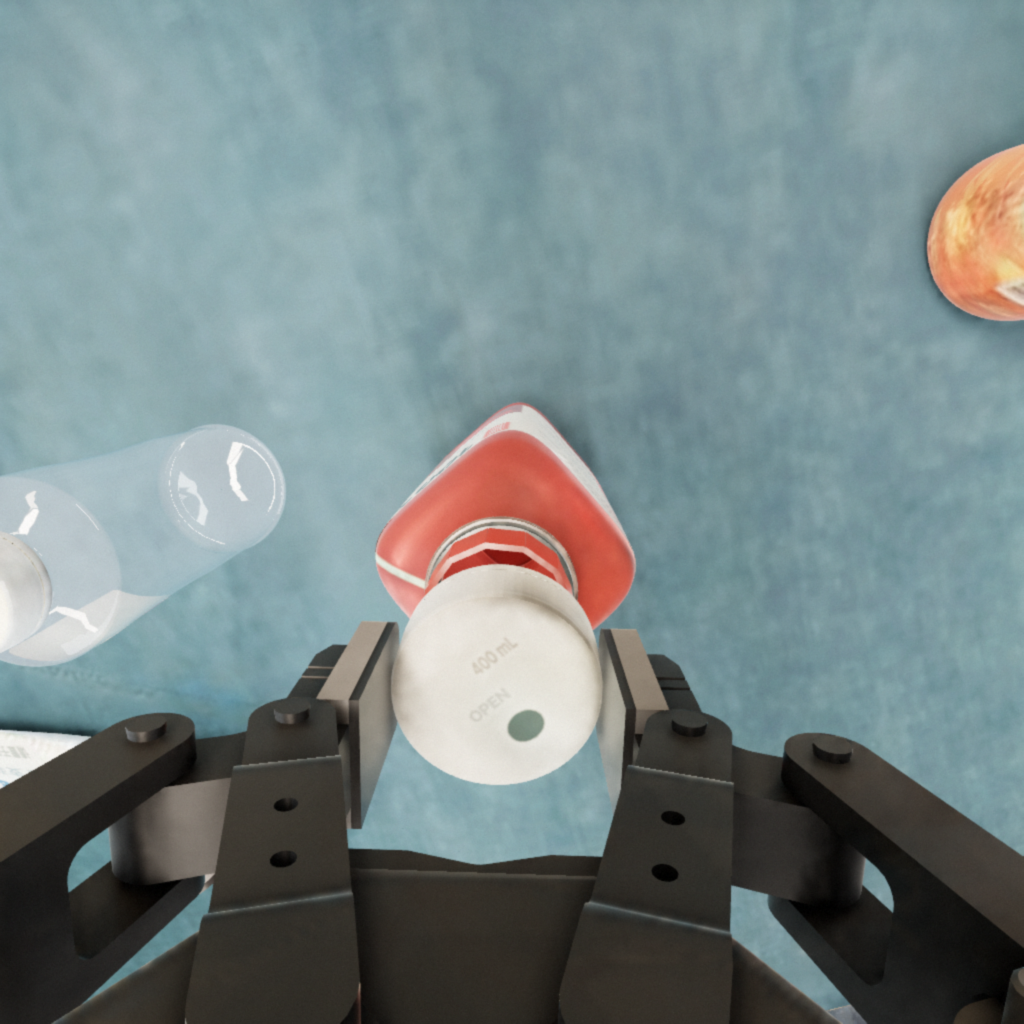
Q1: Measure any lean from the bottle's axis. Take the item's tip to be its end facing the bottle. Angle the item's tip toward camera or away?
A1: away
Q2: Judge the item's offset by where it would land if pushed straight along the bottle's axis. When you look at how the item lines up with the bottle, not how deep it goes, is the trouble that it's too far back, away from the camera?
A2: Yes
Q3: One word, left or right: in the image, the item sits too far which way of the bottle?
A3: right
